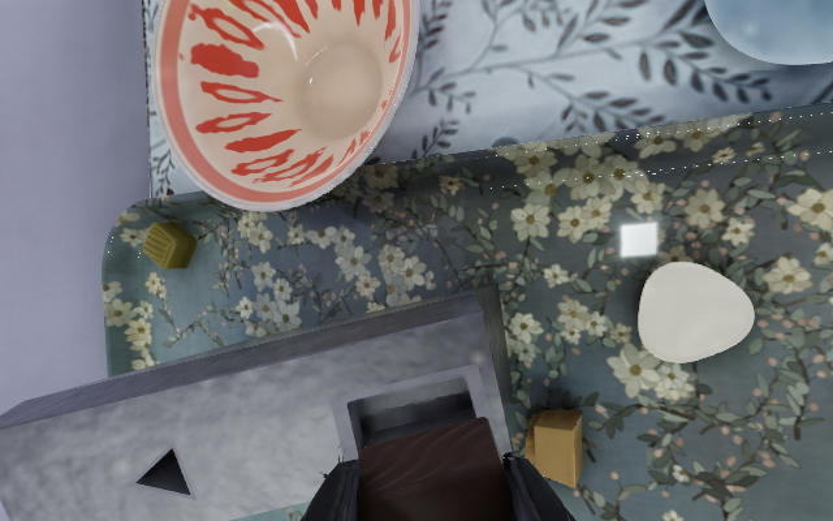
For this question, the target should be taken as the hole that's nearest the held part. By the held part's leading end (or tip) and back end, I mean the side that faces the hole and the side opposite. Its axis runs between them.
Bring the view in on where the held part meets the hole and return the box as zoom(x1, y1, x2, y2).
zoom(280, 251, 550, 521)
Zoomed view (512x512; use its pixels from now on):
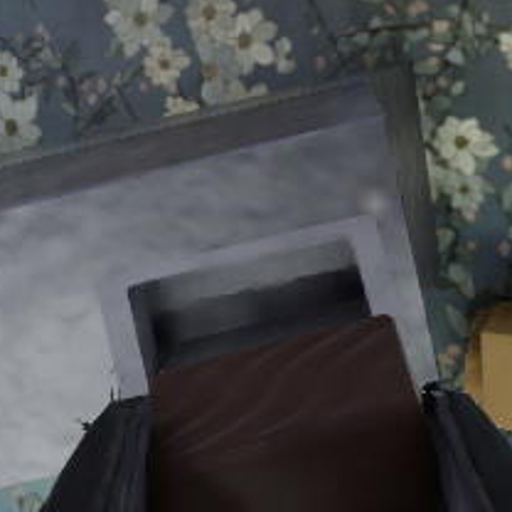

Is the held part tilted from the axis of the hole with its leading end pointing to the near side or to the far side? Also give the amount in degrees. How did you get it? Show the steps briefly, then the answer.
If it were straight, the held part would be seen about 36° from end-on
It's seen about 32° from end-on
Its back end leans 36 - 32 = 4° to the near side, so its leading end points to the far side
=> 4 degrees to the far side

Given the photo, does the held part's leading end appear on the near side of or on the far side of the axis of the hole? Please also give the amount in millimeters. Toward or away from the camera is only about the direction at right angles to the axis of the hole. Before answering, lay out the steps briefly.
Leading end at [285, 387], hole at [251, 313]
Gap along the axis ≈ 23.4 mm
Pushed straight in, it lands at [274, 294]
Its miss has a component of 17.2 px to the near side
Scale that way ≈ 5.74 px/mm
Offset = 17.2 / 5.74 = 3.0 mm
=> 3.0 mm to the near side

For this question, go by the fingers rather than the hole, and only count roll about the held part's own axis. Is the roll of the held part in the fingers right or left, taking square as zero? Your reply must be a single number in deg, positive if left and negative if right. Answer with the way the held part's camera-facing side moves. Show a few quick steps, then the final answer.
Across its leading end, its midline runs from [163, 418] to [410, 355]
Square in the fingers, that would run from [158, 389] to [414, 385]
So it's rolled about 14° left
=> 14

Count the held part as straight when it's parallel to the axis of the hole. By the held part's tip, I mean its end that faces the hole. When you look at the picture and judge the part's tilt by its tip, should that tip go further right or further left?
The tip should go further left.

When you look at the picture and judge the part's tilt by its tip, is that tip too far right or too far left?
The tip is too far right.

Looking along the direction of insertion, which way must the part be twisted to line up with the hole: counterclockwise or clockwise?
clockwise
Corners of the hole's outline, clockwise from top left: [119, 287], [355, 231], [379, 339], [151, 394]
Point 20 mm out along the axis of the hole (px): [256, 394]
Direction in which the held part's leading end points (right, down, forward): [0.02, -0.14, 0.99]
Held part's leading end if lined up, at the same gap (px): [257, 411]
